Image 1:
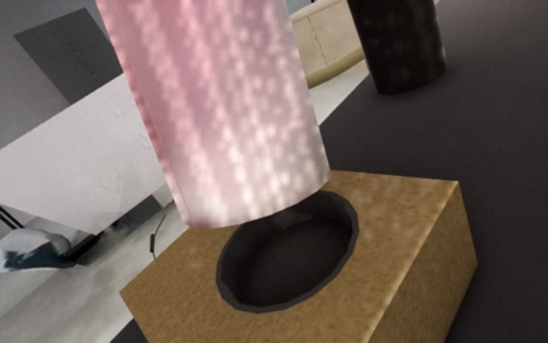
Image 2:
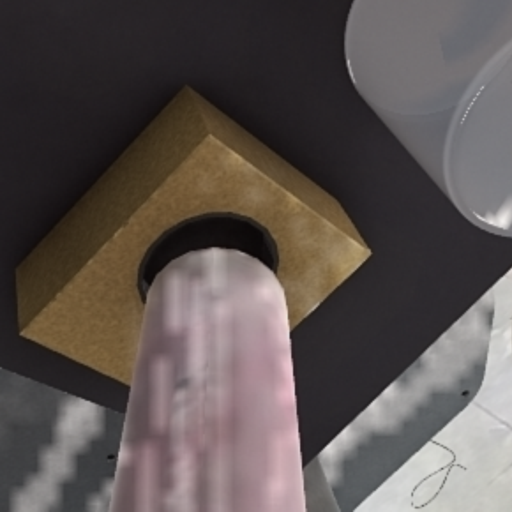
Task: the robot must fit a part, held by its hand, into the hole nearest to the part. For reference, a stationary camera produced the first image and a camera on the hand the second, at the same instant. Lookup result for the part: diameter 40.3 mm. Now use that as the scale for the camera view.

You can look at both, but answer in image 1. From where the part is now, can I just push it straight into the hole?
No. Swing the part's back end 13.3° left and 10.8° to the near side, pivoting on its leading end. Shift the part 1.1 mm left and 1.8 mm to the near side. Then guide it straight in.
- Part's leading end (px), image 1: (256, 190)
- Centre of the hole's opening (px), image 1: (282, 240)
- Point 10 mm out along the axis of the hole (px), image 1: (266, 215)
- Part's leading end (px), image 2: (216, 309)
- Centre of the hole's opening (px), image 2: (209, 272)
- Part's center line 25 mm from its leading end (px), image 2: (214, 362)
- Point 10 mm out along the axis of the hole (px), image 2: (217, 293)
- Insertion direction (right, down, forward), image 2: [-0.28, -0.52, 0.81]
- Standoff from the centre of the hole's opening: 17.4 mm
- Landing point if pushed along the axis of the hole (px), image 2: (203, 272)
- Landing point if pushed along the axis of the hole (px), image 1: (284, 235)
